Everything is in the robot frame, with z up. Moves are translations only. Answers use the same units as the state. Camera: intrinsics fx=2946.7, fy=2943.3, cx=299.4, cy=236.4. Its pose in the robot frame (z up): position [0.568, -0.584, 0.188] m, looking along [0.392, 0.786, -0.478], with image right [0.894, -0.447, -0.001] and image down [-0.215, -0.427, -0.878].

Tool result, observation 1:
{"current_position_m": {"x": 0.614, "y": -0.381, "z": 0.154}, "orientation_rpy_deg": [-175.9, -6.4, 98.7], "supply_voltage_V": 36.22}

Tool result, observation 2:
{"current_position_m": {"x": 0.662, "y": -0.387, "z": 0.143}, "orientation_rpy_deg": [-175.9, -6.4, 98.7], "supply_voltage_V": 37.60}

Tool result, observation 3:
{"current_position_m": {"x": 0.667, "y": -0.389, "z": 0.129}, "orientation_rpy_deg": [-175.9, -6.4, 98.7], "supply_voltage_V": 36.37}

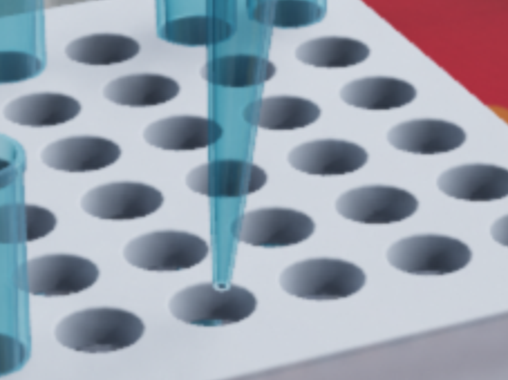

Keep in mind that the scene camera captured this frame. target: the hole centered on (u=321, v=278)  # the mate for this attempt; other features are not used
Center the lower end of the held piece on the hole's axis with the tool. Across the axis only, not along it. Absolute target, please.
{"x": 0.677, "y": -0.389, "z": 0.129}
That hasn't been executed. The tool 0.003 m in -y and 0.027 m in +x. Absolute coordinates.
{"x": 0.694, "y": -0.392, "z": 0.129}
